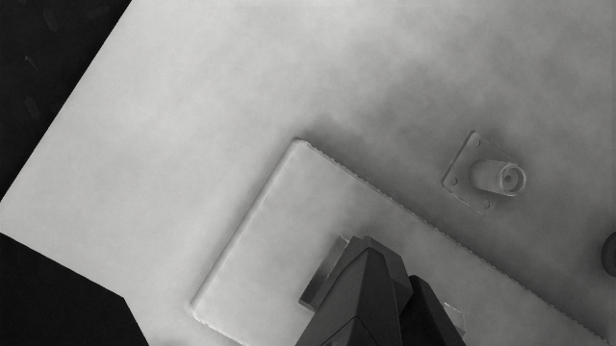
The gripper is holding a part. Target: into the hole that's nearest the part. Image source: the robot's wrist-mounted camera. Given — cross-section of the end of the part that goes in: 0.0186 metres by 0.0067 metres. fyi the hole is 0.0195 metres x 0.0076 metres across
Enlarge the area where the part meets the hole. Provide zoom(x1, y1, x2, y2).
zoom(250, 166, 430, 346)
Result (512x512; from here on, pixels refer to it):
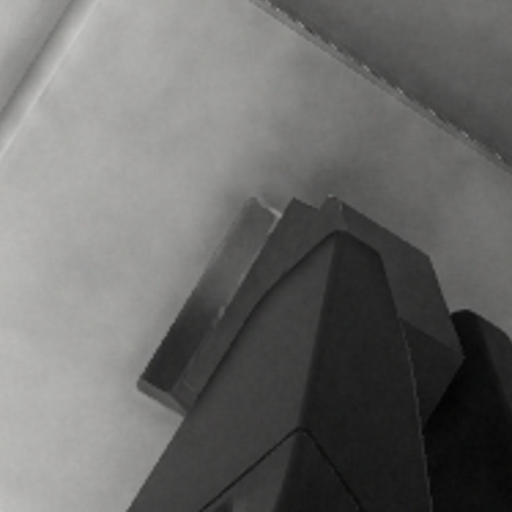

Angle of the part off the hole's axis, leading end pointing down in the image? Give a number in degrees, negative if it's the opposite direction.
0.3

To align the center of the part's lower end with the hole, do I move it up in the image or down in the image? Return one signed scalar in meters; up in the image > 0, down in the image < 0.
-0.0008

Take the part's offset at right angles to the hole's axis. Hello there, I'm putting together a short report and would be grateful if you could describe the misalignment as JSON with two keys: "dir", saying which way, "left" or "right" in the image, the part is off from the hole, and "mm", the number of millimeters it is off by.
{"dir": "right", "mm": 2.8}

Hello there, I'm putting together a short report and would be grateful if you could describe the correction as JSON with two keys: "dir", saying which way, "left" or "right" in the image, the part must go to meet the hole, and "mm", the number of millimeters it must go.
{"dir": "left", "mm": 2.8}
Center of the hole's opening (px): (228, 311)
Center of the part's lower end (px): (268, 307)
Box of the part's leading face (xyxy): [182, 197, 352, 417]
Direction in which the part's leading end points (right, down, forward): [-0.30, -0.10, 0.95]
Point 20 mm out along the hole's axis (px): (311, 371)
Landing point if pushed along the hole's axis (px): (257, 300)
